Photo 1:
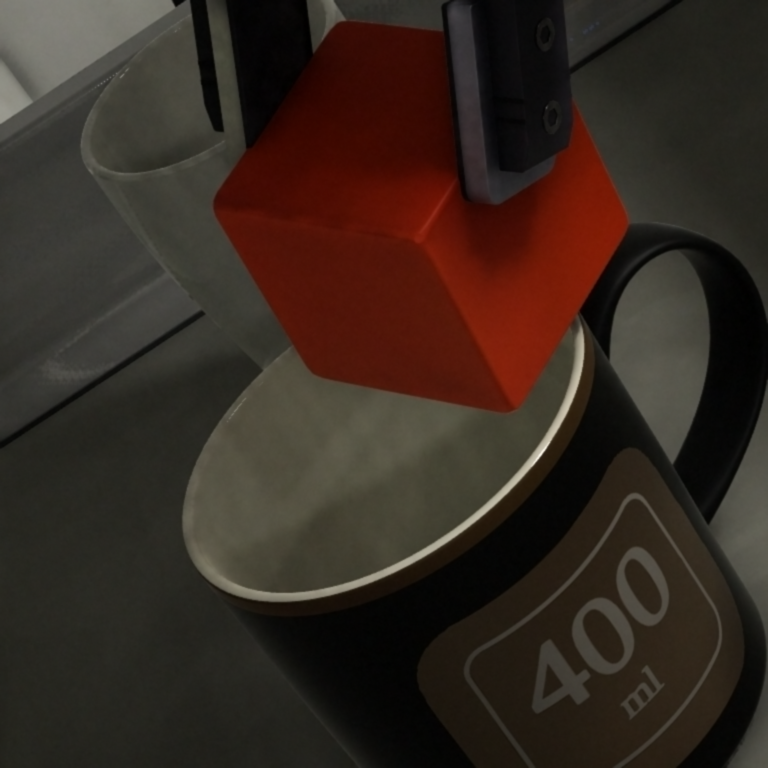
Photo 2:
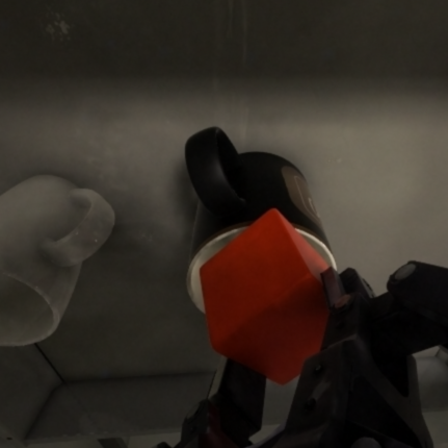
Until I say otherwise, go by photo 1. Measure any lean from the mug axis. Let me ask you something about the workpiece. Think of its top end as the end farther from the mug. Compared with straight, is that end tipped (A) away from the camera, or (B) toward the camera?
B
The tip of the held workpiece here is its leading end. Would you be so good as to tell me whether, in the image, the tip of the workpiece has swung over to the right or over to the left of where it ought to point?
It has swung 3.4° over to the left.
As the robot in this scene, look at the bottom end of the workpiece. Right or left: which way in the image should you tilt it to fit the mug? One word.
right
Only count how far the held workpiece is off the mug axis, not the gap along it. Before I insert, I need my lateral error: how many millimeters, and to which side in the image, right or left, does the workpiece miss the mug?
29 mm, right
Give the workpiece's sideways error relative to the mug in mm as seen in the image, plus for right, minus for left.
+29 mm
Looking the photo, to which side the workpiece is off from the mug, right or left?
Right
